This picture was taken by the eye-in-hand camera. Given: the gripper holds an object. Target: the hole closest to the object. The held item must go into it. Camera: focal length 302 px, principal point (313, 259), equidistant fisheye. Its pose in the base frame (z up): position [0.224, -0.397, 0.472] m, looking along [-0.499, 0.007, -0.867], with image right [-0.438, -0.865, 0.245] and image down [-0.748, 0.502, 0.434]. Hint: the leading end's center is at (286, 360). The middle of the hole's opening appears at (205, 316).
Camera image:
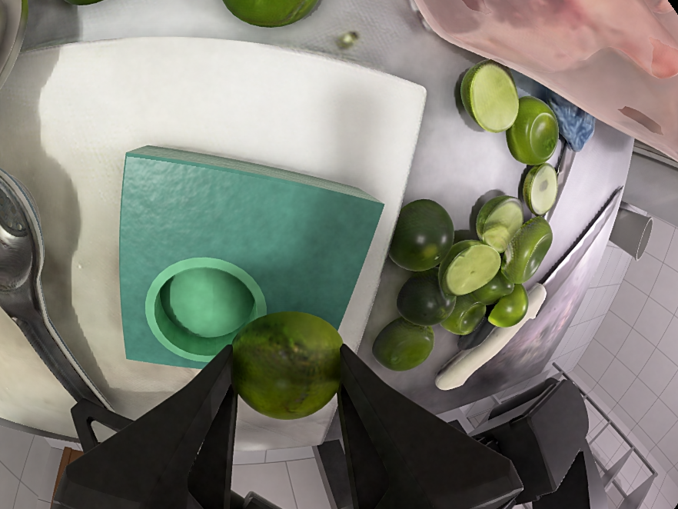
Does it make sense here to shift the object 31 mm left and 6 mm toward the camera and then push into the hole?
Not yet. Tilt the object's rear end 7.7° right and 2.4° away from the camera, pivoting on its leading end. Then make that move, and push it straight in.

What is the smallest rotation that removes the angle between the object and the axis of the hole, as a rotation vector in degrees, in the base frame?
[5, -6, 0]

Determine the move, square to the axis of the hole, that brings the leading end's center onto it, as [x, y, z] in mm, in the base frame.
[21.0, 24.0, 0.0]

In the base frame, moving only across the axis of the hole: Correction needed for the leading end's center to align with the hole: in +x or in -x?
+x
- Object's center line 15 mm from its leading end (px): (289, 389)
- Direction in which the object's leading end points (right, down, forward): [-0.12, -0.40, 0.91]
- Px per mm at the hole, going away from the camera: 1.9
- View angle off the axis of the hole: 36.6°
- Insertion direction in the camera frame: [-0.25, -0.43, 0.87]
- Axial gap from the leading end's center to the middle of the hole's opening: 25 mm
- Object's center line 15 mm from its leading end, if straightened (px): (294, 389)
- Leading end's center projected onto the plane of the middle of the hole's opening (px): (277, 321)
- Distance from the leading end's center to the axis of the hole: 32 mm
